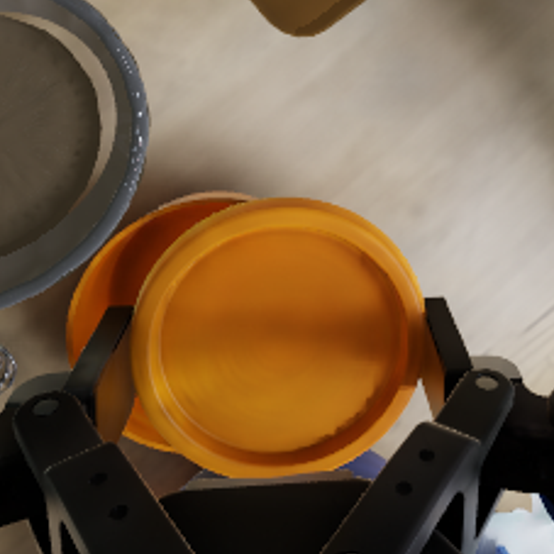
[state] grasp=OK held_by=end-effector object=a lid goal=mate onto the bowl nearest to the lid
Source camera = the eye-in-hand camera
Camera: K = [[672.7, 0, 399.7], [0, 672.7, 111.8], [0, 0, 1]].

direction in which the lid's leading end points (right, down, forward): [-0.14, -0.11, 0.98]
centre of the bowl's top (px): [213, 328]
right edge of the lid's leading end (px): [426, 323]
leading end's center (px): [283, 337]
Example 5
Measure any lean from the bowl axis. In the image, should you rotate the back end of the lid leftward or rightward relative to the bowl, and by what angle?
Rightward, 6°
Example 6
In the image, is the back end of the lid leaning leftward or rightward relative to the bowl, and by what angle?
Leftward, 6°
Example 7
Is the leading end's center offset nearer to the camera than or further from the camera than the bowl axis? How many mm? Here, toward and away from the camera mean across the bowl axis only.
further, 0.7 mm
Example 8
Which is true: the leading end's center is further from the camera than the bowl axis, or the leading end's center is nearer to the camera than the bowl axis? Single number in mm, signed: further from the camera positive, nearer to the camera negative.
0.7
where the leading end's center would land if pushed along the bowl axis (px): [280, 321]
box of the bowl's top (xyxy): [66, 199, 347, 453]
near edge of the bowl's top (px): [204, 196]
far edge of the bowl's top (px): [222, 453]
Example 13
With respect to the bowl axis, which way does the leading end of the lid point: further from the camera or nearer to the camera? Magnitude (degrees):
further, 1°
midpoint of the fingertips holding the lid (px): [285, 312]
